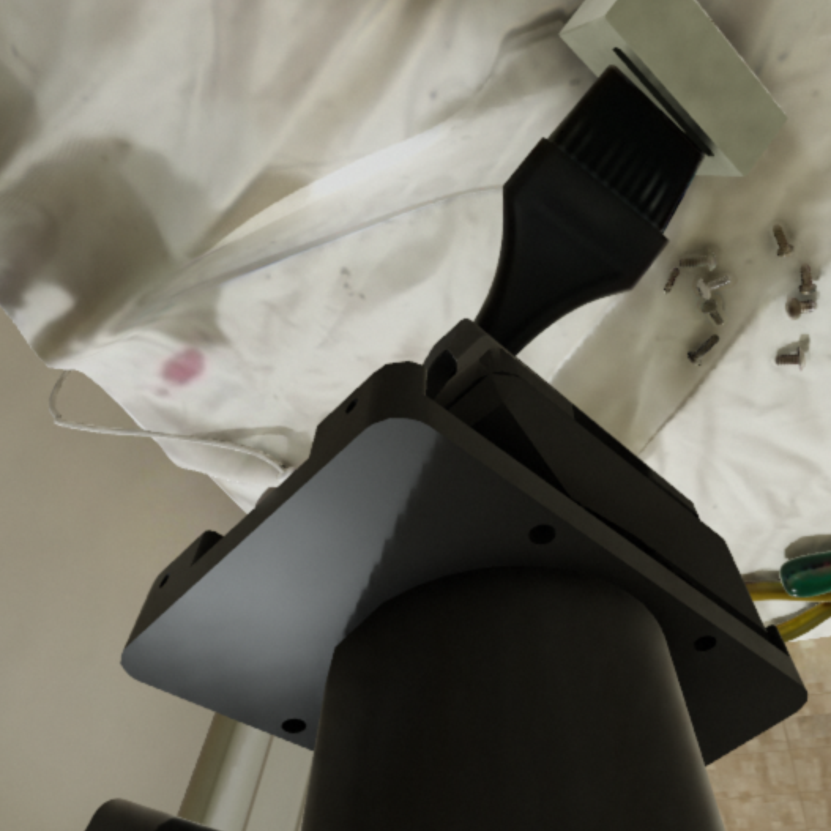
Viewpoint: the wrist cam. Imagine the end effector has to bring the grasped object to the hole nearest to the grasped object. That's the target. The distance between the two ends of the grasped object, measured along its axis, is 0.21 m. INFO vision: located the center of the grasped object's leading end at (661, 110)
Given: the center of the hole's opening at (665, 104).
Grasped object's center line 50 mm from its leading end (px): (559, 248)
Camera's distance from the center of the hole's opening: 21.0 cm
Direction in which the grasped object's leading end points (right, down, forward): [0.59, -0.81, 0.00]
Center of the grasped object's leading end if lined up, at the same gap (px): (661, 109)
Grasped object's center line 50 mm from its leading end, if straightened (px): (560, 245)
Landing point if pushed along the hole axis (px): (665, 105)
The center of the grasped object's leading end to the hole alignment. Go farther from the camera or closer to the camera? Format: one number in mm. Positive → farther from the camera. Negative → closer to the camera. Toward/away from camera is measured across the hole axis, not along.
-0.2
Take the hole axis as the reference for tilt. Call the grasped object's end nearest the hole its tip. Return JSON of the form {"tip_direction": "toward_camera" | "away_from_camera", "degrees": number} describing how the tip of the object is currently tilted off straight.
{"tip_direction": "toward_camera", "degrees": 6}
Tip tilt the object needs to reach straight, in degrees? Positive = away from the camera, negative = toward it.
+6°
